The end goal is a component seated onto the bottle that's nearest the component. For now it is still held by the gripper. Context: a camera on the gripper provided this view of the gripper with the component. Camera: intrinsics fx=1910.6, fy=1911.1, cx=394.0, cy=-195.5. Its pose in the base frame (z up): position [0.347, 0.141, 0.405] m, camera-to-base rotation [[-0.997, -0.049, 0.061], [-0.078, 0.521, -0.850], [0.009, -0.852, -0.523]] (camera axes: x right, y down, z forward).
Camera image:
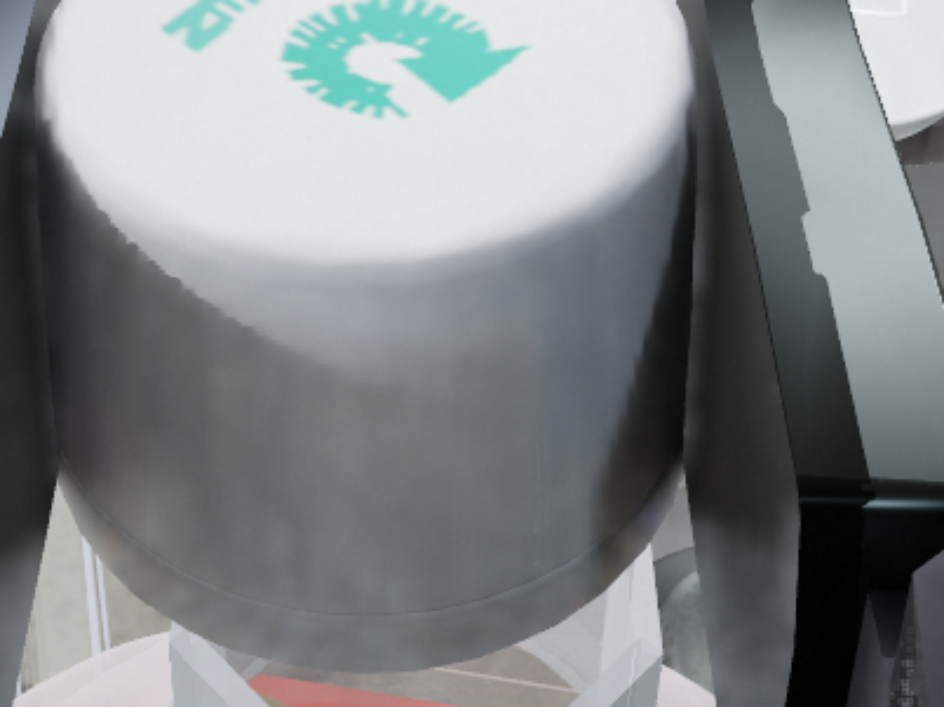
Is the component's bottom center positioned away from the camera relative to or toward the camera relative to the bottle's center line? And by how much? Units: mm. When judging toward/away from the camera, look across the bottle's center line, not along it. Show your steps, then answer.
Bottom at [370, 390], bottle at [416, 561]
Gap along the axis ≈ 10.9 mm
Pushed straight on, it lands at [370, 530]
Its miss has a component of 30.5 px away from the camera
Scale that way ≈ 15.84 px/mm
Offset = 30.5 / 15.84 = 1.9 mm
Final answer: away, 1.9 mm
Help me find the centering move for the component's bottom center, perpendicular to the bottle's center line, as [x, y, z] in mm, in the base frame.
[-2.7, 1.8, 0.0]
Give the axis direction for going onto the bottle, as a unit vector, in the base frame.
[0.00, 0.00, -1.00]
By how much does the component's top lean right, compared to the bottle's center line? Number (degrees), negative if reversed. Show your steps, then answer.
Bottom at [370, 390]
20 mm back along its center line: [366, 87]
If it were straight, that would be at [372, 88]
The difference has a component of 6.3 px left
At about 21.8 px/mm, that's 6.3 / 21.8 = 0.3 mm
Its top leans asin(0.3 / 20) = 1° that way, so its bottom points right
Final answer: -1
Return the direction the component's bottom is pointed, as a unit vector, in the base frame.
[-0.01, 0.00, -1.00]
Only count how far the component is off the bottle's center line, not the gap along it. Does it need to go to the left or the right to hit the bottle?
right
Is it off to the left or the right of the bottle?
left
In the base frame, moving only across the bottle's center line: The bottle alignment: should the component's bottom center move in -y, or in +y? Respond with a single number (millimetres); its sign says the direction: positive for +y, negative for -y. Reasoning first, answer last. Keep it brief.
Move right ≈ 2.5 mm, along [-1.00, -0.07, 0.00]
Move away from the camera ≈ -1.9 mm, along [0.07, -1.00, 0.00]
y: 2.5 × -0.07 + -1.9 × -1.0 = 1.7 mm
Final answer: 1.7
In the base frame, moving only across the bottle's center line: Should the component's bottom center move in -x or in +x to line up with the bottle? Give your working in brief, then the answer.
Move right ≈ 2.5 mm, along [-1.00, -0.07, 0.00]
Move away from the camera ≈ -1.9 mm, along [0.07, -1.00, 0.00]
x: 2.5 × -1.0 + -1.9 × 0.07 = -2.6 mm
Final answer: -x
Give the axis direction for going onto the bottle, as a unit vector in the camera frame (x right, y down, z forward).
[-0.01, 0.85, 0.52]
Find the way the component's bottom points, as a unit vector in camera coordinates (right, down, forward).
[0.00, 0.86, 0.52]
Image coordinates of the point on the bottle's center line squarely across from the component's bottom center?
[420, 421]
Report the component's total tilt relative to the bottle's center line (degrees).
1 degree
